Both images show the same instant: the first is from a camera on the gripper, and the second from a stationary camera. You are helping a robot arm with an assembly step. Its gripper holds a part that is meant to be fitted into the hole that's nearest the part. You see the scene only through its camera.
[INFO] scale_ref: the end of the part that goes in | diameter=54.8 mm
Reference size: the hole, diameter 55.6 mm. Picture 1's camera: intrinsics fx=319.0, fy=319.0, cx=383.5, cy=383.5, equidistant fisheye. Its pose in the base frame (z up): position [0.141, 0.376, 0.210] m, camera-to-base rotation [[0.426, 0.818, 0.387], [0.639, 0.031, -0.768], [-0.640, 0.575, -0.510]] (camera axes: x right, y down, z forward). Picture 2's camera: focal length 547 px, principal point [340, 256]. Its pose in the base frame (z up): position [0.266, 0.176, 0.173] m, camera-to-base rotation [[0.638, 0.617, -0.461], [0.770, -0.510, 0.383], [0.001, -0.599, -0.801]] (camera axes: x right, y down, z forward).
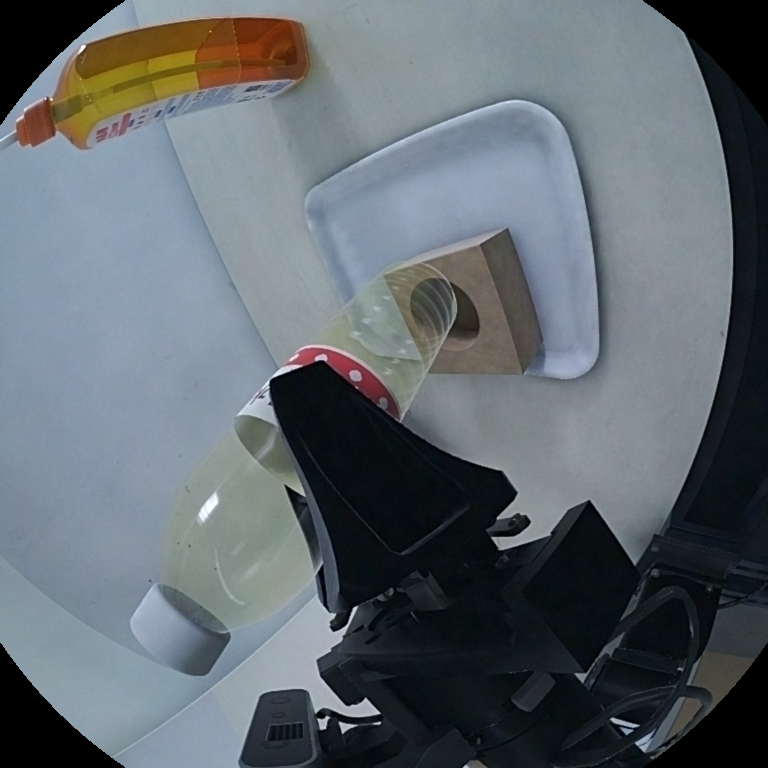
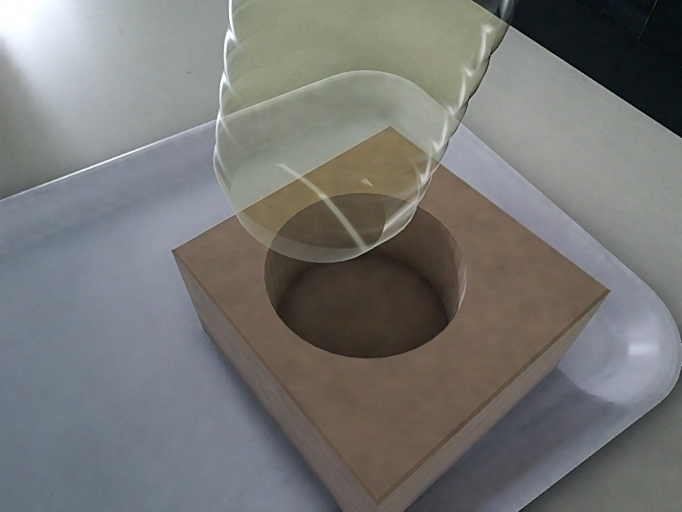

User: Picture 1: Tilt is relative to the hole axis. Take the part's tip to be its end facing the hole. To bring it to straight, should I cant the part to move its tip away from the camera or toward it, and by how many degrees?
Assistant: Tip toward the camera, 10°
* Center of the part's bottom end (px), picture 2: [310, 200]
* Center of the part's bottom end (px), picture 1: [420, 293]
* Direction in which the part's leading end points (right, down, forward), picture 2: [-0.25, 0.63, 0.74]
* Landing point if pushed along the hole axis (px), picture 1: [428, 287]
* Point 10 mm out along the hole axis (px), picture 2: [366, 244]
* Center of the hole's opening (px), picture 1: [443, 316]
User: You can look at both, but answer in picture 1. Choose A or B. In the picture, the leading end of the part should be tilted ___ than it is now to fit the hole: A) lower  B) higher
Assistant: A
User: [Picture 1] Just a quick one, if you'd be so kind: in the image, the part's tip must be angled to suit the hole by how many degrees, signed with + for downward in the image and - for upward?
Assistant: +11°
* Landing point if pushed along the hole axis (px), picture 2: [311, 223]
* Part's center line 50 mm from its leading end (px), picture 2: [359, 34]
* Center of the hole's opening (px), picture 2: [365, 266]
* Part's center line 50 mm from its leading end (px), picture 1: [388, 335]
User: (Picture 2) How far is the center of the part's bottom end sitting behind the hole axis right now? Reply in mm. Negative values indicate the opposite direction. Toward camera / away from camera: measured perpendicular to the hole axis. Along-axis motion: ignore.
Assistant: 15.5
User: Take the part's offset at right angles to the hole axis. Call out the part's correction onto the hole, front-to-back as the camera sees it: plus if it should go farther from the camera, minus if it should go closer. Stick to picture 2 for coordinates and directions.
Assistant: -15.5 mm
